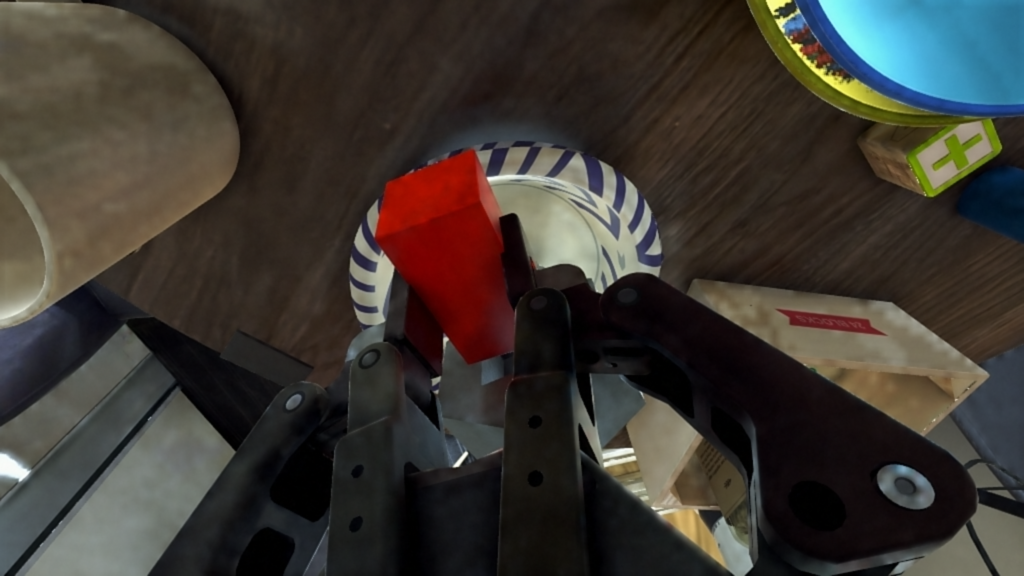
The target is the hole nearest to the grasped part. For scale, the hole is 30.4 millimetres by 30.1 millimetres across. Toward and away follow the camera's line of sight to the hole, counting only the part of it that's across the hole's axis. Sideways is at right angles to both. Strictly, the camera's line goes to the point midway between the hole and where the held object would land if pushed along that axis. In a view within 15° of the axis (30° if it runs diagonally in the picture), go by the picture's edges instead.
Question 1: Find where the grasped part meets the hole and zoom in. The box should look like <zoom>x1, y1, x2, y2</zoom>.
<zoom>330, 160, 610, 440</zoom>
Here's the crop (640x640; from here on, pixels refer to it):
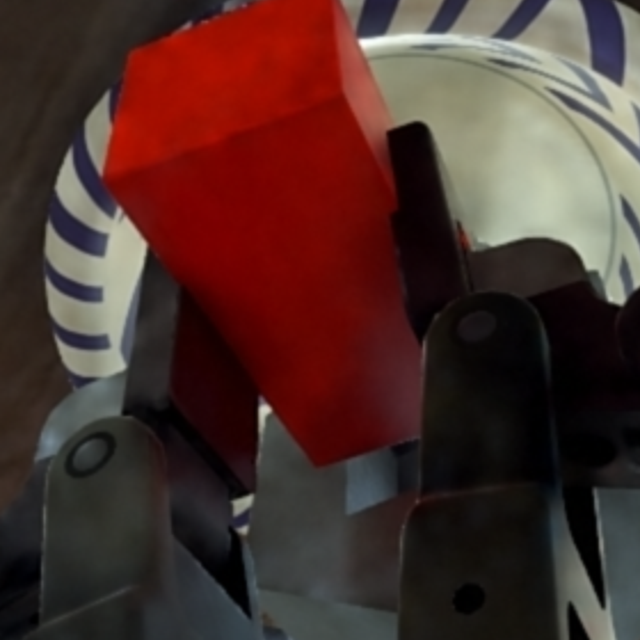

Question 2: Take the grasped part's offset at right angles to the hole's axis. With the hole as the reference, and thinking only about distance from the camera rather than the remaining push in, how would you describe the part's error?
Further from the camera than the target

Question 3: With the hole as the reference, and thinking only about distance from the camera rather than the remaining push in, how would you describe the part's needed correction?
Closer to the camera

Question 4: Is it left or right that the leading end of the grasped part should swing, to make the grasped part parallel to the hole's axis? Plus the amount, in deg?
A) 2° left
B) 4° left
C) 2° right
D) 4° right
D

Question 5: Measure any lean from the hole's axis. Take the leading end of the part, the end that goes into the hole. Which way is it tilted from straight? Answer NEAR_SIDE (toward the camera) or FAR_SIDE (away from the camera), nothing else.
FAR_SIDE

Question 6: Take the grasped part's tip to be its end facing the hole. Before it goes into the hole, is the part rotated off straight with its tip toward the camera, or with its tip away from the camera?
It's rotated with its tip away from the camera.
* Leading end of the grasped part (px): (394, 373)
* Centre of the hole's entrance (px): (426, 416)
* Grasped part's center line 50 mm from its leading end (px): (258, 133)
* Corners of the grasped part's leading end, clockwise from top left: (308, 336), (468, 284), (496, 416), (313, 472)
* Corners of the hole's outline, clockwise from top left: (349, 393), (499, 327), (520, 445), (343, 517)
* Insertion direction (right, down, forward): [0.47, 0.73, 0.50]
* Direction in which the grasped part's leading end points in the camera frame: [0.33, 0.67, 0.67]
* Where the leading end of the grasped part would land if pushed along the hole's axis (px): (422, 411)
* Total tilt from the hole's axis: 13°
